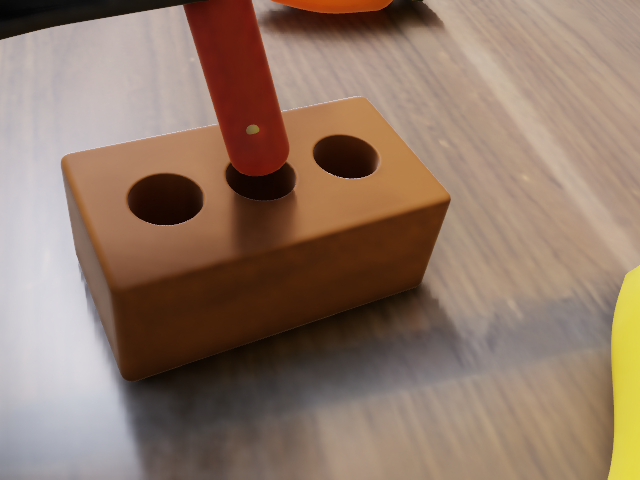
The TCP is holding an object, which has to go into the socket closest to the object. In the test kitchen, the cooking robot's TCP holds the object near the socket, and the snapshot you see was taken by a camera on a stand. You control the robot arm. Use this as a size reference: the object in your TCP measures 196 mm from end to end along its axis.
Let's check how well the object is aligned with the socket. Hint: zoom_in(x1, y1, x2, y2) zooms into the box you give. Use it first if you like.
zoom_in(150, 0, 470, 320)
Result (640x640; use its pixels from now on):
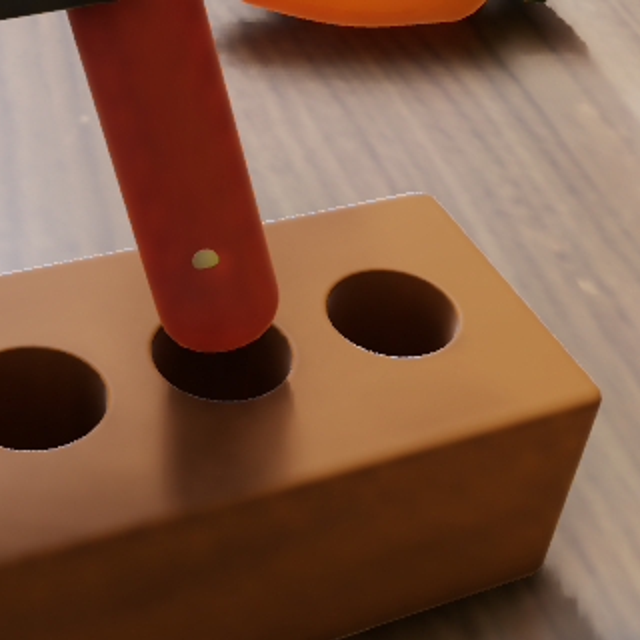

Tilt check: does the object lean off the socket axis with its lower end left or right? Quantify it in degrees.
Right, 15°

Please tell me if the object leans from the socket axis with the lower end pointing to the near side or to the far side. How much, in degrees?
Far side, 6°

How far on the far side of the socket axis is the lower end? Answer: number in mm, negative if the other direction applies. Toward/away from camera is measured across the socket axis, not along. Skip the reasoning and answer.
0

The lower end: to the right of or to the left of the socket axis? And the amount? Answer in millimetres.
0 mm

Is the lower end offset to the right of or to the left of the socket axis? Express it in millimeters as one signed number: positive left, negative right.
0

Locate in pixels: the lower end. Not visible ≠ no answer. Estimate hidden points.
(226, 328)

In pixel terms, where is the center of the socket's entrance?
(222, 352)

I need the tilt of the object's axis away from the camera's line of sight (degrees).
45°

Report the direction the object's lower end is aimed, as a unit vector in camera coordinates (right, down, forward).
[0.13, 0.61, 0.78]

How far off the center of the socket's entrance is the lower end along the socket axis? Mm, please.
5 mm

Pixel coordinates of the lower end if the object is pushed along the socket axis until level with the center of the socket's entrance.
(224, 353)

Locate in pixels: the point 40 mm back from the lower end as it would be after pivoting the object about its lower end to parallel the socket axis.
(247, 73)

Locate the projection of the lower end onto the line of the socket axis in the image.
(224, 326)
